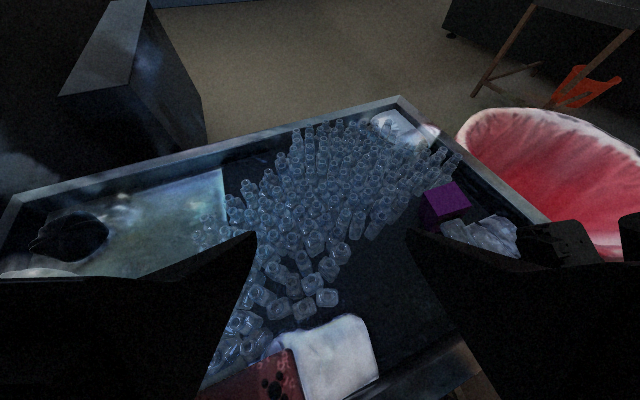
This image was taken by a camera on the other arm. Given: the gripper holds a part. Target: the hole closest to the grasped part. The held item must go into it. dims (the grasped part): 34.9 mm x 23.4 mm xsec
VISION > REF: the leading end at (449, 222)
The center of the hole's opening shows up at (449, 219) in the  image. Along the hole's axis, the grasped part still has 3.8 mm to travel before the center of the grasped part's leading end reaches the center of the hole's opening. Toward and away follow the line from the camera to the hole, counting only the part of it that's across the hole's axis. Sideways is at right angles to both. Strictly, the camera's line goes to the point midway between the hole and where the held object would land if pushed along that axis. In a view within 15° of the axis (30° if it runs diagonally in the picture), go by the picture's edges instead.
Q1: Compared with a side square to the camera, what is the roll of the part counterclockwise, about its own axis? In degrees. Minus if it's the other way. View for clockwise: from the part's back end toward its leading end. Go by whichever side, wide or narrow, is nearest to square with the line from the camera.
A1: -19
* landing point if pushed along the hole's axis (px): (448, 220)
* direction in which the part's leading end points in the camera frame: [-0.20, -0.83, 0.53]
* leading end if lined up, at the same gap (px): (450, 221)
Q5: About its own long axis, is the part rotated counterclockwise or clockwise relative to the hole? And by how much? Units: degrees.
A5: 1 deg counterclockwise
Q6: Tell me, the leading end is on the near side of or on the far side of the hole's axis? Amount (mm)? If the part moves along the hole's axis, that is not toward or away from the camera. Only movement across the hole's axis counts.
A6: Can't tell exactly from this view: probably between 15 mm to the near side and 15 mm to the far side. I'd look again from closer, or from another side.
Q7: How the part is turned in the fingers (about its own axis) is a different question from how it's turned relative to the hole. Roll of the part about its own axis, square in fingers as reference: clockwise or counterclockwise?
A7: counterclockwise
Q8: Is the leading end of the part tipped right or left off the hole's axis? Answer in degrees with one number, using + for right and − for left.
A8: 0
